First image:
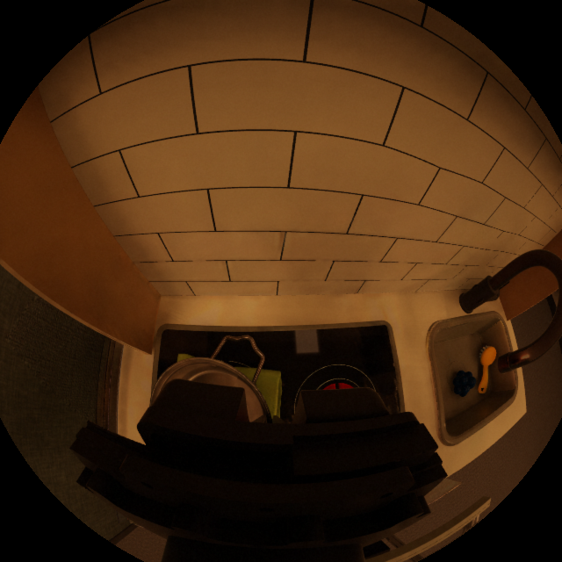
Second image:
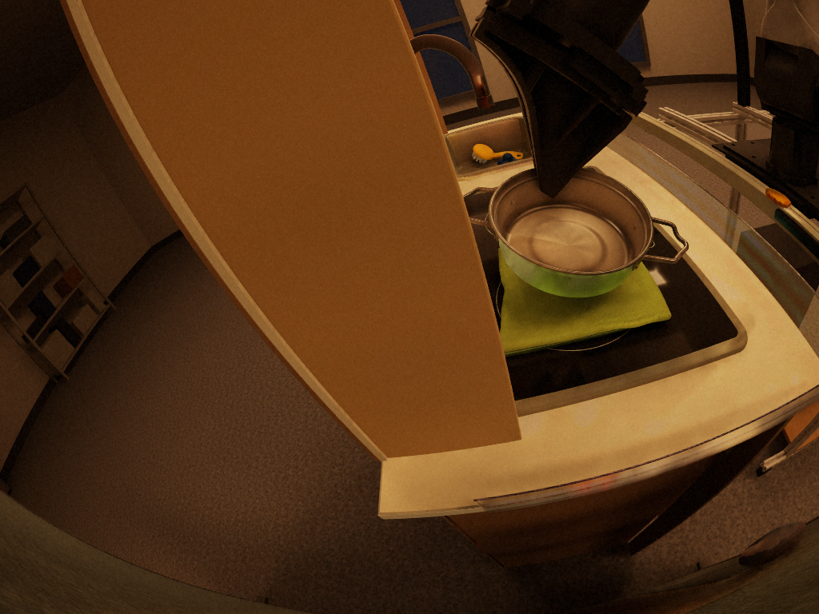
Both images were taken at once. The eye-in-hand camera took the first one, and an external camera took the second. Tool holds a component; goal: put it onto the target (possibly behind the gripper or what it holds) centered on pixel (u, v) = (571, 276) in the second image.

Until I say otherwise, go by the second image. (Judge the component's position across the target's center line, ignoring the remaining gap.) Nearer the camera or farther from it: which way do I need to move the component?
Nearer the camera.

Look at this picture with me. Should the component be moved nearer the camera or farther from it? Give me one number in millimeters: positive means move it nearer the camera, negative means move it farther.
+1 mm

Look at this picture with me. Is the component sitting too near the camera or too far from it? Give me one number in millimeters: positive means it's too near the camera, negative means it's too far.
-1 mm

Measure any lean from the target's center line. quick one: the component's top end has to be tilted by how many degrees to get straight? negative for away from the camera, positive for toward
-9°

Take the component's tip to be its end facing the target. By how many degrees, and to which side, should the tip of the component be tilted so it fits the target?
10° to the right
